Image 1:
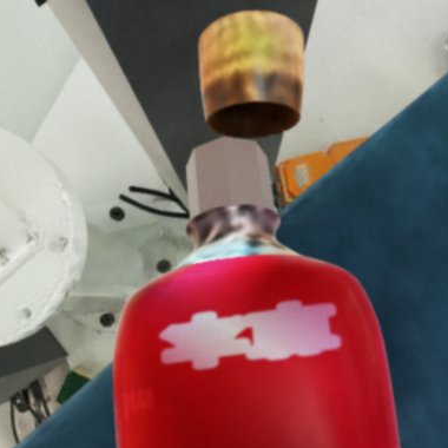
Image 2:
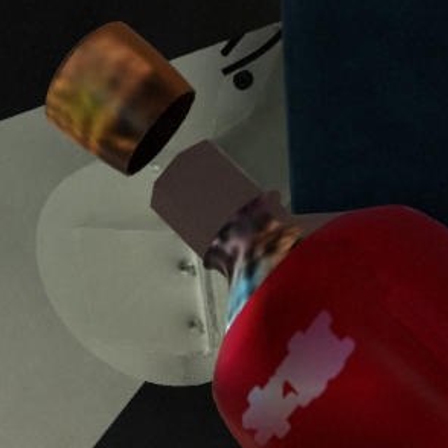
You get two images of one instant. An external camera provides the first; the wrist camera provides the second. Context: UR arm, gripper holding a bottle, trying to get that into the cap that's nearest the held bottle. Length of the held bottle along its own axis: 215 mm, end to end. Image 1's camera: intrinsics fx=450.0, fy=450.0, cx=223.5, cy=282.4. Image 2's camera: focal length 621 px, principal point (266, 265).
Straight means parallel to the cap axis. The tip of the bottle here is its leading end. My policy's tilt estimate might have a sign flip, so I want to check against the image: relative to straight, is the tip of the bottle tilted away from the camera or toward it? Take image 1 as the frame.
The tip is tilted away from the camera.
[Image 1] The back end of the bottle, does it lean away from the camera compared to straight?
No
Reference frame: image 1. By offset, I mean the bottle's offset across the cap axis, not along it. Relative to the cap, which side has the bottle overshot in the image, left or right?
Left
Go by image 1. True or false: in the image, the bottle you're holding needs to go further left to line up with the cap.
False
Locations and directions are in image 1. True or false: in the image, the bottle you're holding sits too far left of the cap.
True
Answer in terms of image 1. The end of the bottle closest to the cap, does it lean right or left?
It leans left.
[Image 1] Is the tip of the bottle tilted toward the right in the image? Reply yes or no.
no
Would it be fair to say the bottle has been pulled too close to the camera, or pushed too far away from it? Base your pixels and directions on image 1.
pushed
